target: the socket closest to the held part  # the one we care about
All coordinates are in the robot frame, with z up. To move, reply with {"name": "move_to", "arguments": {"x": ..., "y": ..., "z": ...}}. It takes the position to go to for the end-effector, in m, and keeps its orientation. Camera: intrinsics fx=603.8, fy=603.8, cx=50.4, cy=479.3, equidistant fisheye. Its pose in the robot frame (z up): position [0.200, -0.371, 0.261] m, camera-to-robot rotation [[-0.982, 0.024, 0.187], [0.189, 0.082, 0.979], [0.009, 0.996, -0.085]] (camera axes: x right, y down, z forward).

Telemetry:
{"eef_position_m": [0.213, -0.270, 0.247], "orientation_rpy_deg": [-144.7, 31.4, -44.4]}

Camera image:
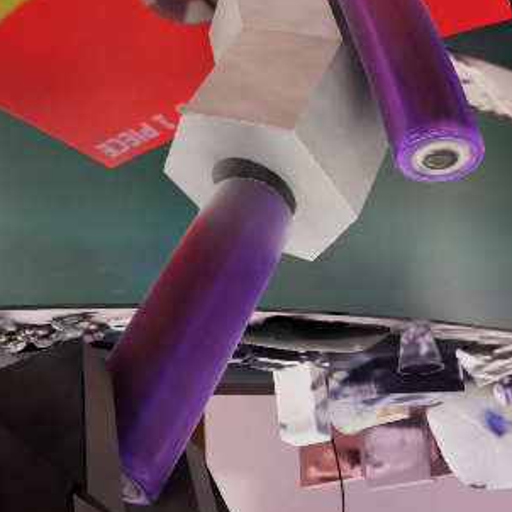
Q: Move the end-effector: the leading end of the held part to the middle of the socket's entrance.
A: {"name": "move_to", "arguments": {"x": 0.212, "y": -0.268, "z": 0.241}}
